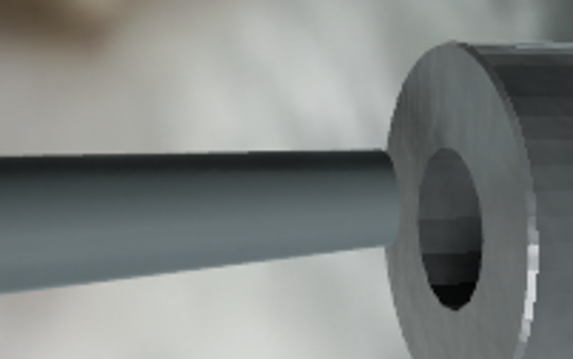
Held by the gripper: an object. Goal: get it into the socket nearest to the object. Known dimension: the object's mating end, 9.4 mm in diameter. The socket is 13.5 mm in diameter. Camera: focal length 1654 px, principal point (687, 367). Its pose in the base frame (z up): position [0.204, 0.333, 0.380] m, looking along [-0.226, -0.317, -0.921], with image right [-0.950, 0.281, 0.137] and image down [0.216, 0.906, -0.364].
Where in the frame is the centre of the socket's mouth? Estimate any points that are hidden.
(448, 229)

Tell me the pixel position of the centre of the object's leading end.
(385, 197)

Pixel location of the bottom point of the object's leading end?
(390, 246)

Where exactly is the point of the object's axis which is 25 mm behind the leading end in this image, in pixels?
(47, 221)

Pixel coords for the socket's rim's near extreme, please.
(482, 228)

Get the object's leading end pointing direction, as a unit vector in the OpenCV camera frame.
[0.89, -0.12, 0.44]

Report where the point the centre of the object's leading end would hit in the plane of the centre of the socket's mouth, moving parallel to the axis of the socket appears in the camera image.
(462, 194)

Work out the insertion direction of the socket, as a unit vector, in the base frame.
[-0.95, 0.00, -0.32]

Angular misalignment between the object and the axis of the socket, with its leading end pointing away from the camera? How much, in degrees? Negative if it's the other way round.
-4

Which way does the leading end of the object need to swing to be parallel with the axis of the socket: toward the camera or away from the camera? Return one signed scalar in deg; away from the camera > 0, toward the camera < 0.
4

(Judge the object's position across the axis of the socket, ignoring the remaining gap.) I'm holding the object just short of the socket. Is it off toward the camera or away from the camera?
It's off toward the camera.

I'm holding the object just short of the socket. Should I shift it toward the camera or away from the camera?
I should shift it away from the camera.

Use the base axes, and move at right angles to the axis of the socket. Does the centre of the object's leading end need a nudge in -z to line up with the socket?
Yes

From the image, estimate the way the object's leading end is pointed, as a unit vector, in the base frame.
[-0.97, 0.01, -0.24]

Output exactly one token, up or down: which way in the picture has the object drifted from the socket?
up

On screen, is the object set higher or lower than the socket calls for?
higher

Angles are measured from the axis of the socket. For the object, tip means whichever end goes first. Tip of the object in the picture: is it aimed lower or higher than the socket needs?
higher

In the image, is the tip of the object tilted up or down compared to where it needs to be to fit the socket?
up

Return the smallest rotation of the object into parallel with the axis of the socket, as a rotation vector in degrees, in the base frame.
[0, -5, 0]
